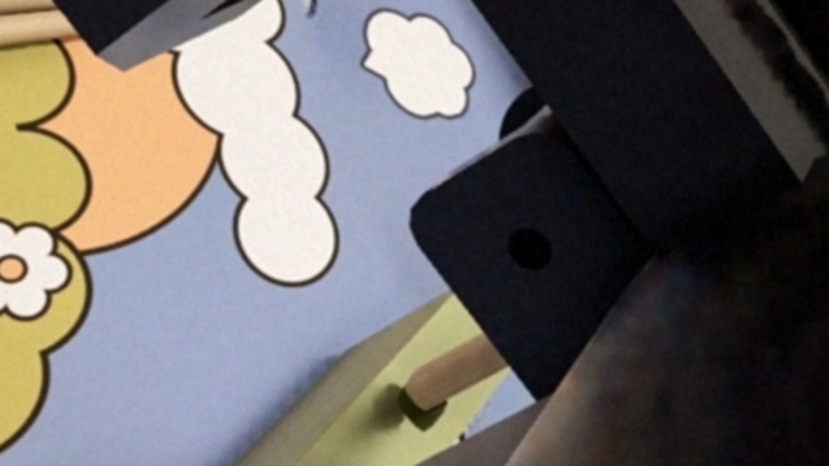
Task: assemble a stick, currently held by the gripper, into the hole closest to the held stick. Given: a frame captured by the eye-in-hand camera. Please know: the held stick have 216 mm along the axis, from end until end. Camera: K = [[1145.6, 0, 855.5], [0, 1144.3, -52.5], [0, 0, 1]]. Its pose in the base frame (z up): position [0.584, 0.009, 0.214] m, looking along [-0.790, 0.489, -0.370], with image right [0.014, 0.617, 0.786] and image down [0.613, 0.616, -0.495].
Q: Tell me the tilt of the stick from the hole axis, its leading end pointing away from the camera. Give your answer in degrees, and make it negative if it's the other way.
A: -4

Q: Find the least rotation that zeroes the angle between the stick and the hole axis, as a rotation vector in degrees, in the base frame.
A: [3, 3, 0]

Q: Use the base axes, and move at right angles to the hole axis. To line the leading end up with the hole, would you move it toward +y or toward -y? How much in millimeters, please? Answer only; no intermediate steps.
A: 4 mm +y

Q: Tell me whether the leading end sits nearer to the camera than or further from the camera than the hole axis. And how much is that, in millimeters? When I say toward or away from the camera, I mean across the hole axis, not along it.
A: 4 mm nearer

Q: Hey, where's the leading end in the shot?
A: (420, 389)

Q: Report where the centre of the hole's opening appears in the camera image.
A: (422, 401)

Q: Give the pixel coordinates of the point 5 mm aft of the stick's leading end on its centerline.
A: (441, 378)

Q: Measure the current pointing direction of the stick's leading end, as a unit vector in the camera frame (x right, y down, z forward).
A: [-0.81, 0.49, 0.31]

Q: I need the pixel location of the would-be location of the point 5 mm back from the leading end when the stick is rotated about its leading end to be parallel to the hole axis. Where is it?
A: (440, 379)

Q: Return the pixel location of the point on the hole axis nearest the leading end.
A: (444, 389)

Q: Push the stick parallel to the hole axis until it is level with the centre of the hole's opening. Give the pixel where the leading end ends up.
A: (398, 401)

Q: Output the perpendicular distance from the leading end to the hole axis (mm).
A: 5
